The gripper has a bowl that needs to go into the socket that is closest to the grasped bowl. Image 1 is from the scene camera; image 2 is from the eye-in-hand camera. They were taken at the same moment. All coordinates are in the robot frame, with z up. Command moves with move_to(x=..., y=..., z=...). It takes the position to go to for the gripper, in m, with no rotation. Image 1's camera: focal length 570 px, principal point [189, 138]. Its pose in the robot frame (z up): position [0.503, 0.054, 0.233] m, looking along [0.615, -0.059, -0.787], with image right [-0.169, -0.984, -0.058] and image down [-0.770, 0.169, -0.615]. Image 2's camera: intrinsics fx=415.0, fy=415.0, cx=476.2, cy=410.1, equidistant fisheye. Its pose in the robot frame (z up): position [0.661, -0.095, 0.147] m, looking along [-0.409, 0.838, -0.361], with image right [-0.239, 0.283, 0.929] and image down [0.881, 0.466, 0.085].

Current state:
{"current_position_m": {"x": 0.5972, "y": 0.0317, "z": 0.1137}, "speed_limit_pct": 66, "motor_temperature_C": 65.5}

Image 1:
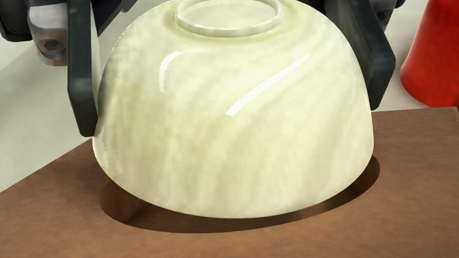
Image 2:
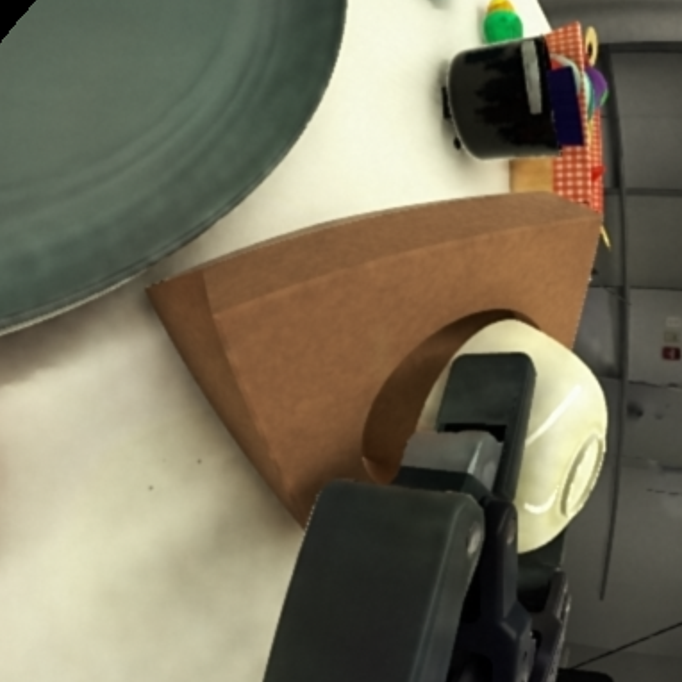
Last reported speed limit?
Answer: 66%

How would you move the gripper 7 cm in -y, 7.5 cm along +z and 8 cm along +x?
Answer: move_to(x=0.6772, y=-0.0383, z=0.1887)
